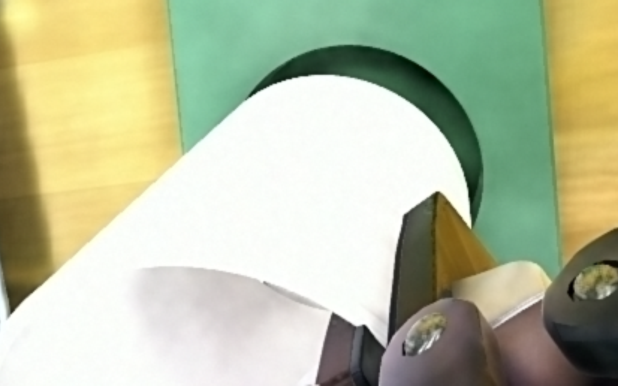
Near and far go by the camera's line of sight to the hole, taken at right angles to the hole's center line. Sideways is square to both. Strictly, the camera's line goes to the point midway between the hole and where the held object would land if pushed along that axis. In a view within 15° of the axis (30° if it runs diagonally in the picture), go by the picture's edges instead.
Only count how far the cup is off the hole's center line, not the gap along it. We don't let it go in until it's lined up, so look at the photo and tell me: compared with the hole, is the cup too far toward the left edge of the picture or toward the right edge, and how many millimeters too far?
Toward the left edge, 1 mm
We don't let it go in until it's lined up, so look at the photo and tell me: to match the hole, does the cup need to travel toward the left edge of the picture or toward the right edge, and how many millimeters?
Toward the right edge, 1 mm
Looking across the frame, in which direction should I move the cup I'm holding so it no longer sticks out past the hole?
To the right.
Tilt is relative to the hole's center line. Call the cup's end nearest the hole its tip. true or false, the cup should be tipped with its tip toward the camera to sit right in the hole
false
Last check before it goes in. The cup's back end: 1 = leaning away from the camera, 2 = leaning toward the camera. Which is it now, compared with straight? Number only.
1
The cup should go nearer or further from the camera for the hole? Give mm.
Nearer, 3 mm.
